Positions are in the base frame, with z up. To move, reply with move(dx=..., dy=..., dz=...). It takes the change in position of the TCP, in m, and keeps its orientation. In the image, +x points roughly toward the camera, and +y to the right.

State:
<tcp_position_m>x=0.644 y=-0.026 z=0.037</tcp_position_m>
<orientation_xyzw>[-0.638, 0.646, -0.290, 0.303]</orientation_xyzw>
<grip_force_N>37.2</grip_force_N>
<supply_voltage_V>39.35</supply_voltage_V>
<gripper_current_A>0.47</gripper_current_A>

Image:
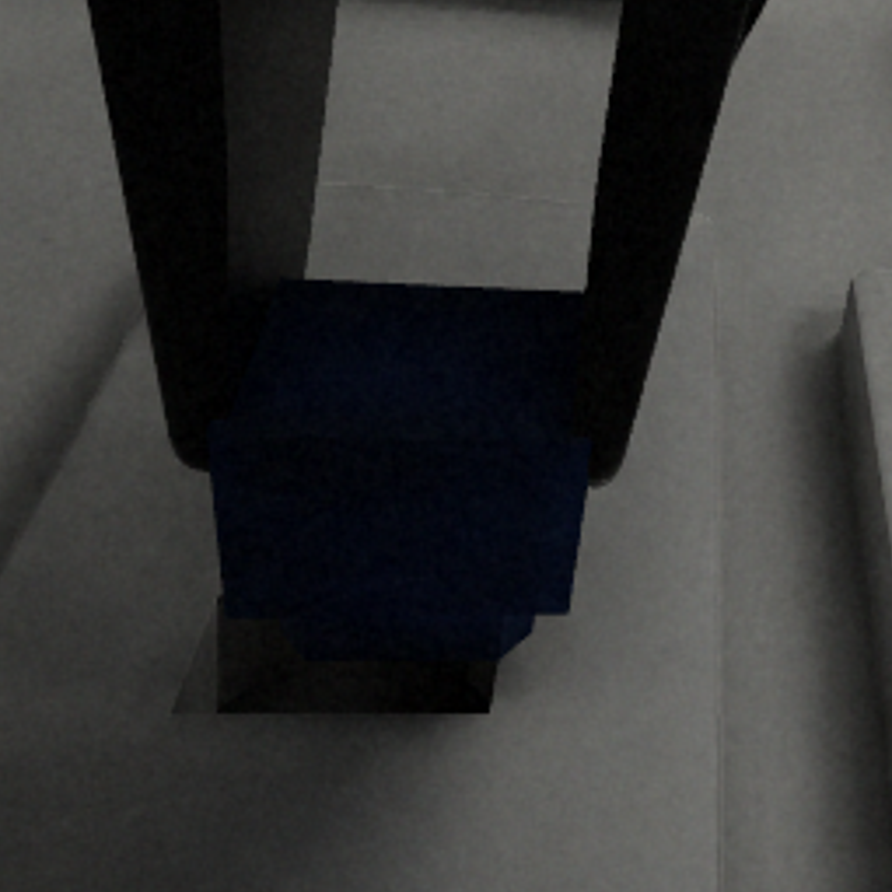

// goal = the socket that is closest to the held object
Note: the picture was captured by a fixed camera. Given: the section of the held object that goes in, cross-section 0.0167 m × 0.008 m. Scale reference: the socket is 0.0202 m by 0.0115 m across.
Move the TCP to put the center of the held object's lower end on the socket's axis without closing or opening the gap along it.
move(dx=0.000, dy=-0.004, dz=0.000)

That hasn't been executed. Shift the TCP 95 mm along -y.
move(dx=0.000, dy=-0.095, dz=0.000)
